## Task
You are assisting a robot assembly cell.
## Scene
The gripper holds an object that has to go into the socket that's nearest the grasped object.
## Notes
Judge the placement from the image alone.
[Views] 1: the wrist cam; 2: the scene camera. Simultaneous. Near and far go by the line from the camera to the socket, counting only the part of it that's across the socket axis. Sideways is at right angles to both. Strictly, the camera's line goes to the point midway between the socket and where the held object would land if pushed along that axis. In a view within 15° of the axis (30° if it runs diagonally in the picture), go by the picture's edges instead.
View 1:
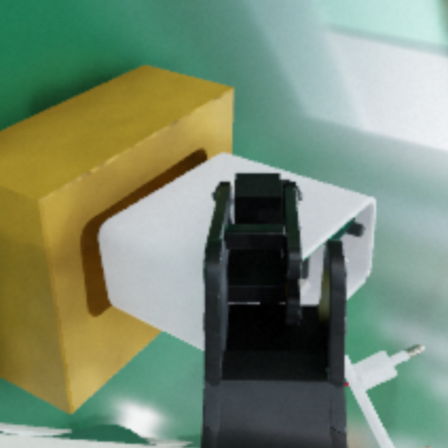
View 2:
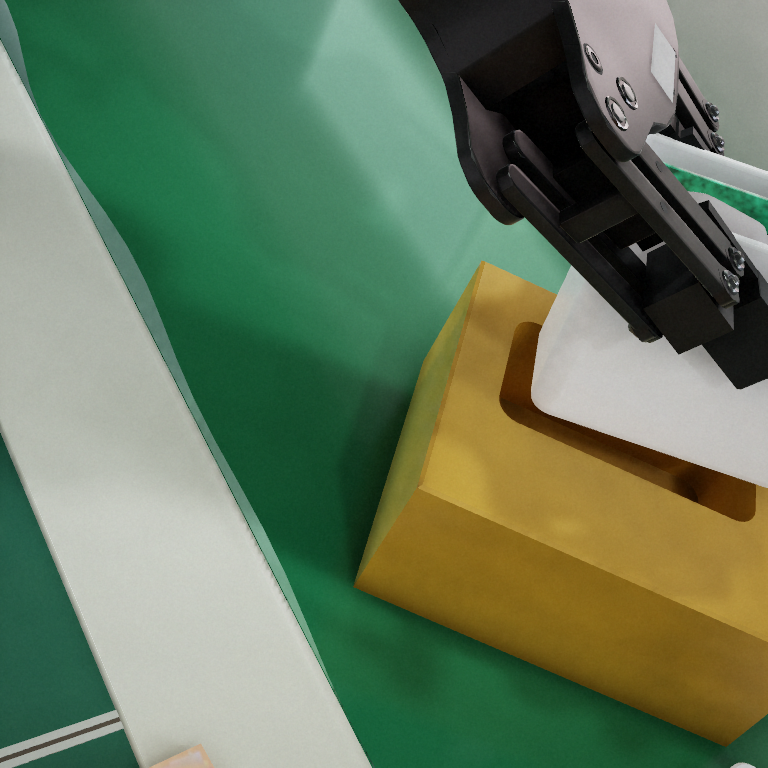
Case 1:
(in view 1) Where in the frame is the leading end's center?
[170, 225]
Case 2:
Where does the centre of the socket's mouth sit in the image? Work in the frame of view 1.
[151, 228]
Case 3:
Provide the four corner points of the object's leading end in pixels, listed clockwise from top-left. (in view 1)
[93, 225], [226, 147], [230, 225], [108, 310]
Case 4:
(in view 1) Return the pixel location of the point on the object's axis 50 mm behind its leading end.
[304, 277]
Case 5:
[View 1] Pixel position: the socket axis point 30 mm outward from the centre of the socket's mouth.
[232, 258]
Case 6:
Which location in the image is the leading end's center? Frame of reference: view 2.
[657, 409]
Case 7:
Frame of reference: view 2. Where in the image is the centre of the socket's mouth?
[633, 418]
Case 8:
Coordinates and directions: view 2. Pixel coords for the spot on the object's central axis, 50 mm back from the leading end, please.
[760, 232]
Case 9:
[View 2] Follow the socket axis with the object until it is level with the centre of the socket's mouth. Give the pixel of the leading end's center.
[647, 421]
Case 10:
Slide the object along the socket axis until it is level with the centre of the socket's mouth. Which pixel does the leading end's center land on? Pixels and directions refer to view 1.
[158, 220]
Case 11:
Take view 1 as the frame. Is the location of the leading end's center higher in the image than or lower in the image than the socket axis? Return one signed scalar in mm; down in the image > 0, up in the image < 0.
-3.0
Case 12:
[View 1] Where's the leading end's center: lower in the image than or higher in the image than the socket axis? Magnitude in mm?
higher, 3.0 mm
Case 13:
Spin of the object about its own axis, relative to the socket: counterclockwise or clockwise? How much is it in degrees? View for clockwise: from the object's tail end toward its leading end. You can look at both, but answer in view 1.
counterclockwise, 1.5°
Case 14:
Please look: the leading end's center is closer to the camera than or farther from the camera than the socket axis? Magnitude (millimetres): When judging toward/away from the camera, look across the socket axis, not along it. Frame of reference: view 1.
farther, 2.1 mm
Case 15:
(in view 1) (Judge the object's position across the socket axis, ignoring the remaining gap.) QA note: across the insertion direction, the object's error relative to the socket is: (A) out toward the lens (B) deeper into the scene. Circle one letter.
B
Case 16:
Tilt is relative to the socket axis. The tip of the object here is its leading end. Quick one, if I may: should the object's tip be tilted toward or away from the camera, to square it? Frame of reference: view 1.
Toward
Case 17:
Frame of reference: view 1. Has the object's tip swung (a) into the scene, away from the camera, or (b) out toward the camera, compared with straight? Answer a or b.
a
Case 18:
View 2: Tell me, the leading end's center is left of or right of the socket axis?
right
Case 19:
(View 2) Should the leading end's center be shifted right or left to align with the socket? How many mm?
left, 2.9 mm
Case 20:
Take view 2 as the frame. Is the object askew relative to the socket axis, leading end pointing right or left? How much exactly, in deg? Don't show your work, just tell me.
right, 6.9°
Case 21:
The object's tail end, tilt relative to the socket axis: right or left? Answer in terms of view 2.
left
